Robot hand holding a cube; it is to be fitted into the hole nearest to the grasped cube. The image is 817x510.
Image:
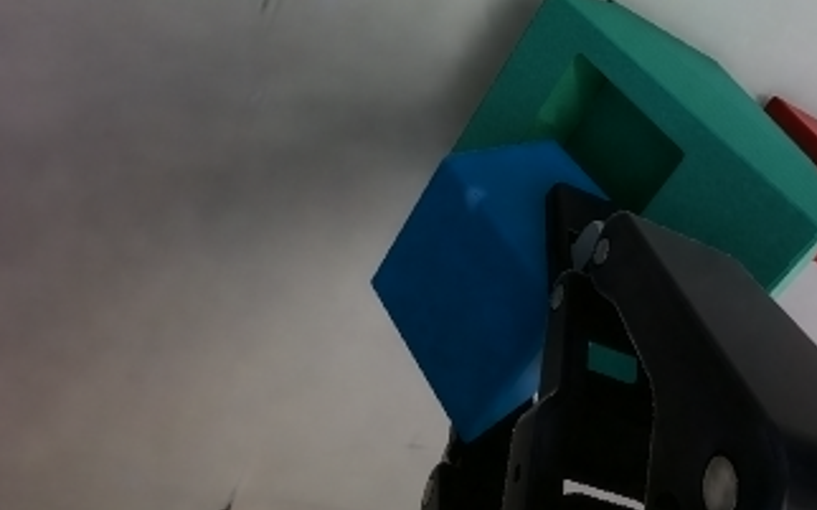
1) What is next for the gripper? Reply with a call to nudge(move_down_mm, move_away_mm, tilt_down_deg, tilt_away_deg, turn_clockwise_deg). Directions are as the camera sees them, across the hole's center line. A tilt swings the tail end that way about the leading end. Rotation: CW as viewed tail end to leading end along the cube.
nudge(-25.9, -12.9, -3, 1, 1)
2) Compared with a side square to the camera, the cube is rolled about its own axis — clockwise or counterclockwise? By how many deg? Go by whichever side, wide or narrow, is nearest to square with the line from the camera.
25° counterclockwise
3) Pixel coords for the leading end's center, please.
(564, 246)
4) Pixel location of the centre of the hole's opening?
(586, 157)
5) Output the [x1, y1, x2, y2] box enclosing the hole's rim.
[506, 50, 686, 273]
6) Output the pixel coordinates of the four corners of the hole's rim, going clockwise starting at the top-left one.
(578, 50), (686, 154), (594, 273), (506, 160)
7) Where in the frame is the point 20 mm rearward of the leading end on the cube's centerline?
(525, 263)
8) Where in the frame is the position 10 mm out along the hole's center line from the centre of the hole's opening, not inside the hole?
(568, 159)
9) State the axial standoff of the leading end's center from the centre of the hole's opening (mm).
4.2
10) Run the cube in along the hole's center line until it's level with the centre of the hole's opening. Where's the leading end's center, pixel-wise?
(572, 244)
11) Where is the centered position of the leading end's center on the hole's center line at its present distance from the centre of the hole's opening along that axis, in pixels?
(579, 158)
